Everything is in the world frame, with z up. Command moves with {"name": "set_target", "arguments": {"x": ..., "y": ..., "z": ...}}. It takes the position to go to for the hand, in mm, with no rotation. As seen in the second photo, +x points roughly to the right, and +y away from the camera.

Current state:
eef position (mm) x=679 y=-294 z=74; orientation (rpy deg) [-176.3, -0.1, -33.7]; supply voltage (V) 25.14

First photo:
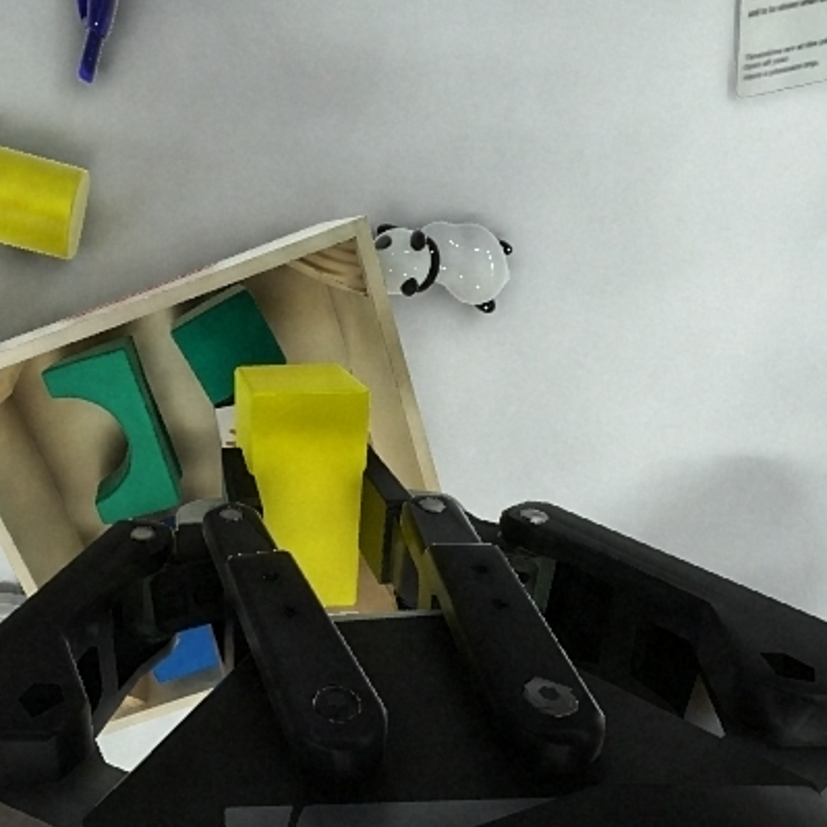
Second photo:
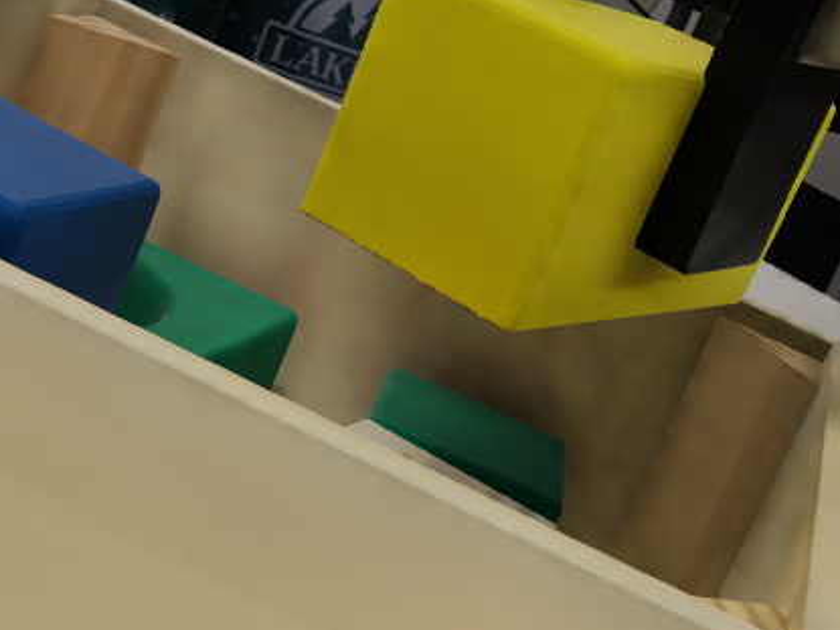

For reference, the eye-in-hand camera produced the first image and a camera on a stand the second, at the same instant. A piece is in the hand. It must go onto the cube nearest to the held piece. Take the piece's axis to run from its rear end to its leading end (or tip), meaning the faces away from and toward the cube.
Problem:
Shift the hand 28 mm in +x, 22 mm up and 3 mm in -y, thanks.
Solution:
{"name": "set_target", "arguments": {"x": 707, "y": -297, "z": 96}}
